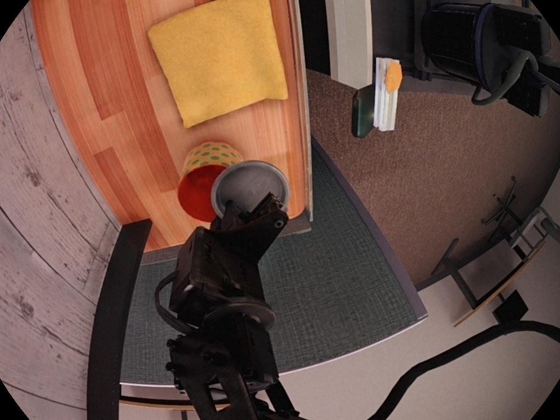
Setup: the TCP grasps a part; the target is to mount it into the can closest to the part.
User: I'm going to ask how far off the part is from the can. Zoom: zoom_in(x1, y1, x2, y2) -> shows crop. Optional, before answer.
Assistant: zoom_in(110, 40, 370, 300)
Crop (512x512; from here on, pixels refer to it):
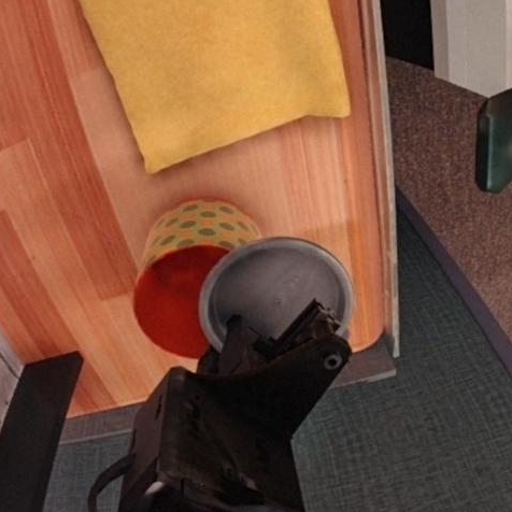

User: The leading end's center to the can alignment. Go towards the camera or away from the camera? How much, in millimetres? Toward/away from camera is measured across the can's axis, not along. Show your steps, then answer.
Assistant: Leading end at (276, 302), can at (202, 307)
Gap along the axis ≈ 6.4 mm
Pushed straight in, it lands at (274, 293)
Its miss has a component of 8.0 px towards the camera
Scale that way ≈ 1.83 px/mm
Offset = 8.0 / 1.83 = 4.4 mm
So: Away, 4.4 mm

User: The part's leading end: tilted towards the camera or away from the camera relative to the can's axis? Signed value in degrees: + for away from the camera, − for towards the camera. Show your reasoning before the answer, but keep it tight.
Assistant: If it were straight, the part would be seen about 37° from end-on
It's seen about 33° from end-on
Its rear end leans 37 - 33 = 4° towards the camera, so its leading end points away from the camera
So: 4
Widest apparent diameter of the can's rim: 136 px
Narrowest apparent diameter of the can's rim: 111 px
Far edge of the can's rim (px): (210, 358)
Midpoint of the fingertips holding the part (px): (237, 346)
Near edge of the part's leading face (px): (275, 243)
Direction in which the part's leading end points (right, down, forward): [-0.21, -0.59, 0.78]
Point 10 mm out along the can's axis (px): (202, 321)
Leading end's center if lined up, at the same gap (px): (202, 316)
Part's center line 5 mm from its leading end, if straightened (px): (277, 309)
